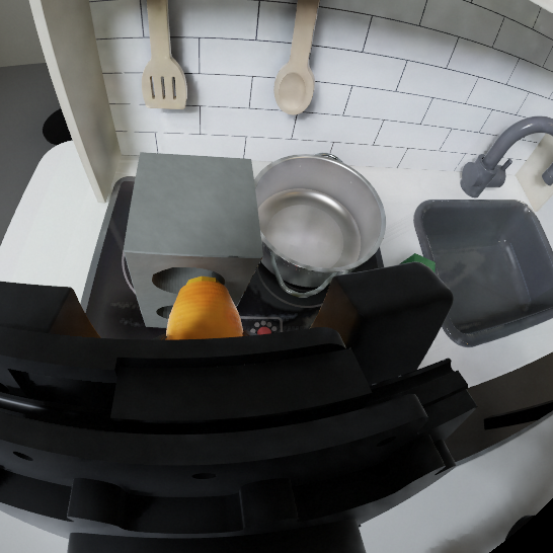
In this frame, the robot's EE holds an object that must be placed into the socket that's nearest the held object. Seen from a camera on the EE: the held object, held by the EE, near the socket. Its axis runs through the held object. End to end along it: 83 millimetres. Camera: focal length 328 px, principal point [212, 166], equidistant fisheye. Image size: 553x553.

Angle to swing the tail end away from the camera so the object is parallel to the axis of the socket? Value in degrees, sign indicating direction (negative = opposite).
8

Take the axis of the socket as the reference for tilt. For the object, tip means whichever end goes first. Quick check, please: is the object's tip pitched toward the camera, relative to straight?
No

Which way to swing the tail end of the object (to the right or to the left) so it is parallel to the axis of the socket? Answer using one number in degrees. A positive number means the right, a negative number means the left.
-1

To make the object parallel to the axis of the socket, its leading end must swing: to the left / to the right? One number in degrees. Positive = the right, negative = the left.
1

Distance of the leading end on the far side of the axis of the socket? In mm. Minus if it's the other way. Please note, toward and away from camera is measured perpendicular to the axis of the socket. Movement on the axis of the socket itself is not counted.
-1

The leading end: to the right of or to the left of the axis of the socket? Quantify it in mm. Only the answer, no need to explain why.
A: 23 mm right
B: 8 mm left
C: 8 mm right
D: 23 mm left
C

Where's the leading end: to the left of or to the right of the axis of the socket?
right
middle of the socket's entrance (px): [187, 282]
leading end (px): [203, 285]
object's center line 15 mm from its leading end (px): [203, 310]
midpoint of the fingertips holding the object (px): [202, 339]
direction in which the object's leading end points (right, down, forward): [-0.04, -0.63, 0.78]
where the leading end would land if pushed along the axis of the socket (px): [203, 282]
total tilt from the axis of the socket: 8°
